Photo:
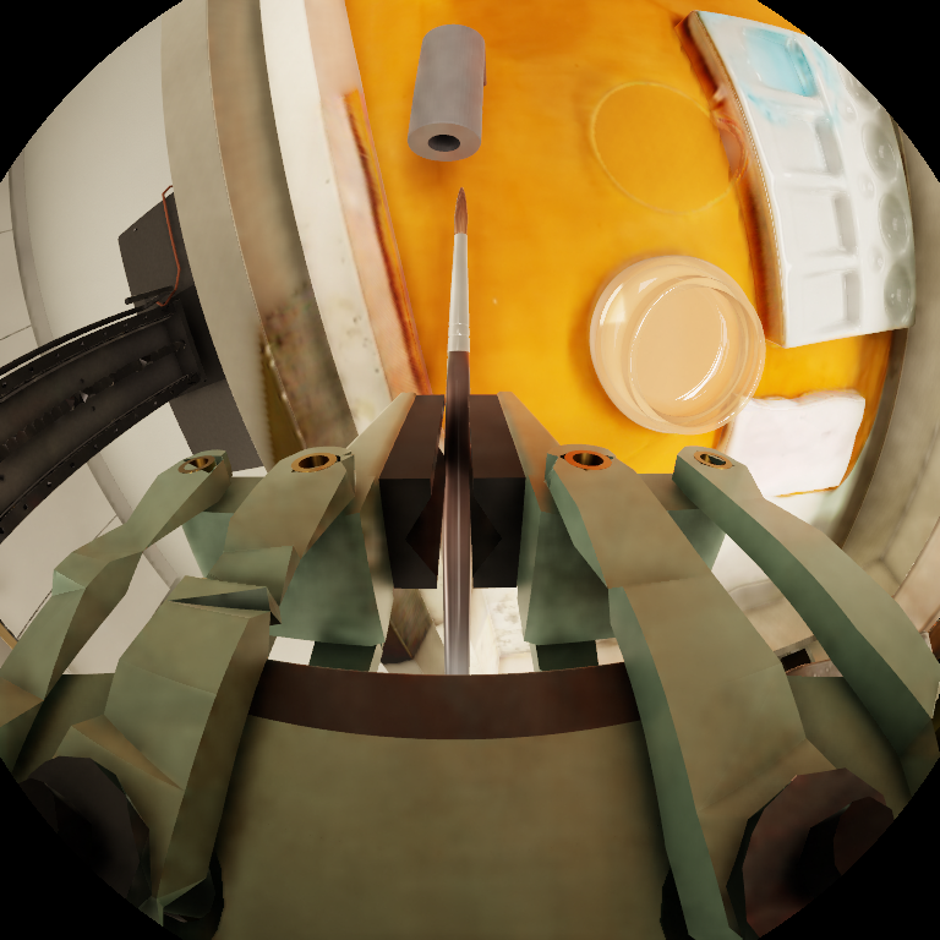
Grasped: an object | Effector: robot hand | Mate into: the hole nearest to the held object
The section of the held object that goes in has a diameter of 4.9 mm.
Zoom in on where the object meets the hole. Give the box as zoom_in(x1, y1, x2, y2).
zoom_in(330, 70, 530, 270)
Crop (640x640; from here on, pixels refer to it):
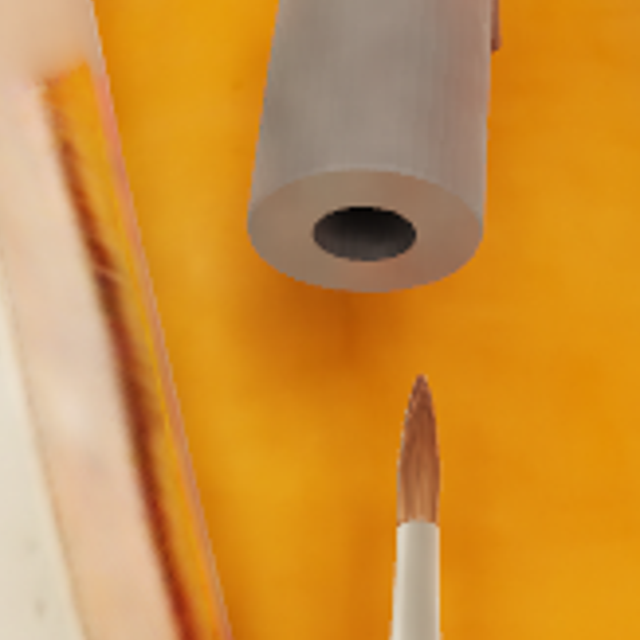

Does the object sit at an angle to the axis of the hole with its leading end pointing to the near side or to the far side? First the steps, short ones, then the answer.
If it were straight, the object would be seen about 60° from end-on
It's seen about 55° from end-on
Its tail end leans 60 - 55 = 5° to the near side, so its leading end points to the far side
Answer: Far side

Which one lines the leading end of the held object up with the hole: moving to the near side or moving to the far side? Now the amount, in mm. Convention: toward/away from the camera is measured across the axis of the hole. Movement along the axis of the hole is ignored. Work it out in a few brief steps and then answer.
Leading end at (421, 374), hole at (364, 234)
Gap along the axis ≈ 6.4 mm
Pushed straight in, it lands at (424, 324)
Its miss has a component of 86.7 px to the far side
Scale that way ≈ 5.49 px/mm
Offset = 86.7 / 5.49 = 15.8 mm
Answer: 15.8 mm to the near side

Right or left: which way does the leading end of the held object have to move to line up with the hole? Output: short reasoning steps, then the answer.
Leading end at (421, 374), hole at (364, 234)
Gap along the axis ≈ 6.4 mm
Pushed straight in, it lands at (424, 324)
Its miss has a component of 65.6 px right
Scale that way ≈ 10.94 px/mm
Offset = 65.6 / 10.94 = 6.0 mm
Answer: Left
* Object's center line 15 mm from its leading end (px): (418, 498)
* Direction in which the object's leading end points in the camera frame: [0.01, -0.99, -0.13]
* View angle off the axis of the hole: 53°
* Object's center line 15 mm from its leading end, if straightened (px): (414, 504)
